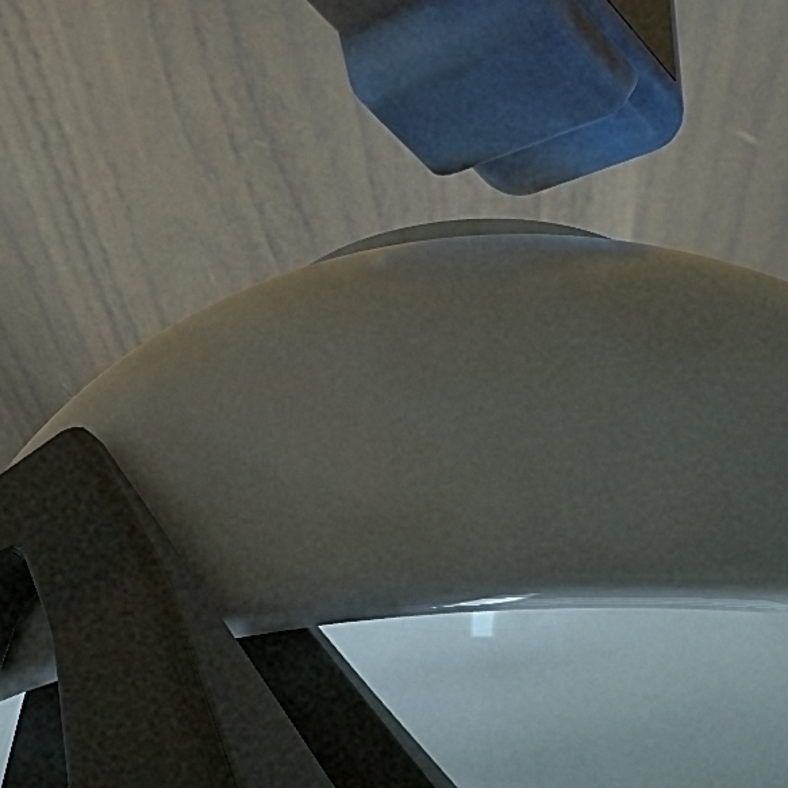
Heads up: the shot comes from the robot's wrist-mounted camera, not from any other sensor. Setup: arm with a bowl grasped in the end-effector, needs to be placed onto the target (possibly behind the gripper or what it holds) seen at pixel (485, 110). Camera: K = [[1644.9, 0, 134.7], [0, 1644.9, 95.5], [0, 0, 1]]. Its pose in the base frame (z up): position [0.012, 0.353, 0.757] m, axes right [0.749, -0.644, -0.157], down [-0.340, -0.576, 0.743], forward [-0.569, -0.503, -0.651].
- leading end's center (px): x=466, y=334
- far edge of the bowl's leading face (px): x=463, y=430
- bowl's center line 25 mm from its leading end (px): x=484, y=510
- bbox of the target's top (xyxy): [353, 25, 620, 185]
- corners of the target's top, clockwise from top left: x=353, y=101, x=538, y=25, x=620, y=119, x=438, y=185
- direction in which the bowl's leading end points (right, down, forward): [0.03, -0.78, 0.62]
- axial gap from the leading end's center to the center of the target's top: 31.5 mm
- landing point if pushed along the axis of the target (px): x=472, y=153
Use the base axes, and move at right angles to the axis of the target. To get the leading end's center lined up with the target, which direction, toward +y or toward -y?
+y
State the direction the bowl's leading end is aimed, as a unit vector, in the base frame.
[-0.06, 0.12, -0.99]
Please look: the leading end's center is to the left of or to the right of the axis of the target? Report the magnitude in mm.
1.7 mm left
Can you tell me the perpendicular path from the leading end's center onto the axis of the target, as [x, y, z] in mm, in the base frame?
[6.6, 7.1, 0.0]
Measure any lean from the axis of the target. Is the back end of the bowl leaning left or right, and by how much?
Right, 6.6°
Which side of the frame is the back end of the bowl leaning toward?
Right
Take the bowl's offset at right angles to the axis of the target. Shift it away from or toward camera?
Toward
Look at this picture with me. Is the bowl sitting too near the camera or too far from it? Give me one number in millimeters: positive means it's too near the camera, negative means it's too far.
-9.5 mm
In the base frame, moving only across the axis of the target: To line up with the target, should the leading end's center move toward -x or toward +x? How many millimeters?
6.6 mm +x
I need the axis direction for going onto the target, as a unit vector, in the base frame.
[0.00, 0.00, -1.00]
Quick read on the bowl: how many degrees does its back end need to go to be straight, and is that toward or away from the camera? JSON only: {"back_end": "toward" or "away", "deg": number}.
{"back_end": "toward", "deg": 3.7}
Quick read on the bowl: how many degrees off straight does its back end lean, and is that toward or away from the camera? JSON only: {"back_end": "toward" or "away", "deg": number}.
{"back_end": "away", "deg": 3.7}
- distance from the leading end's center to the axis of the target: 9.7 mm
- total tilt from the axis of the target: 7.6 degrees
